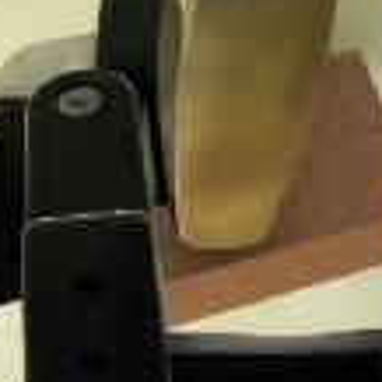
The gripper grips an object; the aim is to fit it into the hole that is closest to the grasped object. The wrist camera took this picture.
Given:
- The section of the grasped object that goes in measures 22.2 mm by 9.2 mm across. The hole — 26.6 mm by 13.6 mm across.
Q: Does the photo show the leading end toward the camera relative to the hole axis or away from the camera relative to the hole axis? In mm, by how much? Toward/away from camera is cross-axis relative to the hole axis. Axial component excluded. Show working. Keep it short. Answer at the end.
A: Leading end at [221, 230], hole at [225, 206]
Gap along the axis ≈ 2.1 mm
Pushed straight in, it lands at [221, 233]
Its miss has a component of 27.5 px toward the camera
Scale that way ≈ 3.86 px/mm
Offset = 27.5 / 3.86 = 7.1 mm
So: 7.1 mm toward
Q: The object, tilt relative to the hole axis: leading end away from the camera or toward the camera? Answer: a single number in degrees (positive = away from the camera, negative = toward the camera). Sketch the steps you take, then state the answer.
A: Leading end at [221, 230]
50 mm back along its center line: [232, 170]
If it were straight, that would be at [235, 134]
The difference has a component of 34.4 px toward the camera
At about 4.39 px/mm, that's 34.4 / 4.39 = 7.8 mm
Its tail end leans asin(7.8 / 50) = 9° that way, so its leading end points away from the camera
So: 9
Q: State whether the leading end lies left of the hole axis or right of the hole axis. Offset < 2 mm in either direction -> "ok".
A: ok
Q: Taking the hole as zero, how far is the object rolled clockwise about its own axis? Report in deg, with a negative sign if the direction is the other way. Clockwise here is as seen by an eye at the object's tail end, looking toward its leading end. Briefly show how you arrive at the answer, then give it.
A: Across its leading end, its midline runs from [190, 231] to [252, 228]
Matched to the hole, that would run from [192, 239] to [251, 220]
So it's rolled about 15° clockwise
So: 15
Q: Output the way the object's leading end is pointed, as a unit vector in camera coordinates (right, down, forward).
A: [-0.03, 0.34, 0.94]
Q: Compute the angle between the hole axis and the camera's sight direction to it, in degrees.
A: 24
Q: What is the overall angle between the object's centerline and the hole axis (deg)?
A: 9
